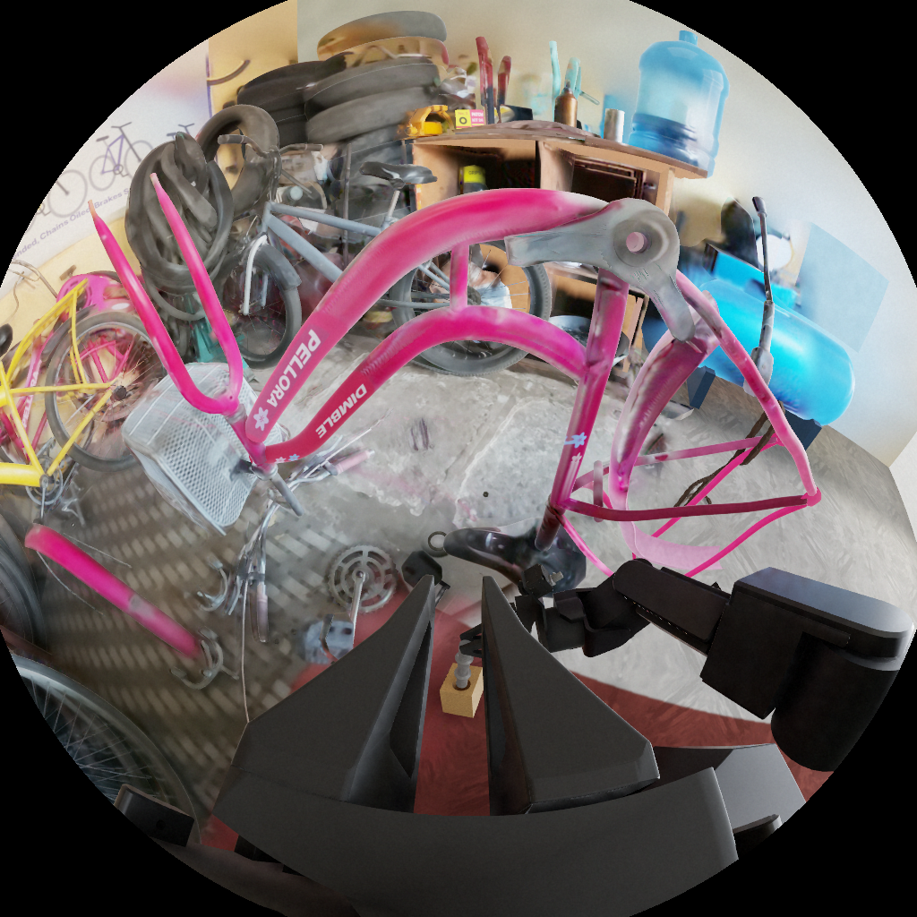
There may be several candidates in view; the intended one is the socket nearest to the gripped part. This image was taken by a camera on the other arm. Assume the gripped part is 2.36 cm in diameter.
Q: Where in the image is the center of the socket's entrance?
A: (461, 684)
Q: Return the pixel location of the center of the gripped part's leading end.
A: (461, 683)
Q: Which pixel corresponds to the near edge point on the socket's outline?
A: (462, 690)
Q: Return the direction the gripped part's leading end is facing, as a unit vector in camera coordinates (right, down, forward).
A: [-0.04, 0.92, 0.39]
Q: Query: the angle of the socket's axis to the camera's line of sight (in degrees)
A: 41
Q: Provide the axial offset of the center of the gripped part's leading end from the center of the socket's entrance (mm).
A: 5.7
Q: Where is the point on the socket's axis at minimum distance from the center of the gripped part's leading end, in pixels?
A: (461, 681)
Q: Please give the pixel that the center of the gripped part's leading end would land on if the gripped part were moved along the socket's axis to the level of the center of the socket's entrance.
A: (461, 686)
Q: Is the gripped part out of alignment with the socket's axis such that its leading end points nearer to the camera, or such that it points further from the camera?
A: further
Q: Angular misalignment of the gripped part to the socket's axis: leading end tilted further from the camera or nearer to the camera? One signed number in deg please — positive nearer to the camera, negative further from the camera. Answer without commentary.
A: -13
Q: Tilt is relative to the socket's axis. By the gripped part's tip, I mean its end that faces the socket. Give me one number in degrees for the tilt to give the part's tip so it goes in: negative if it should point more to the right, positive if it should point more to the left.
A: -5°
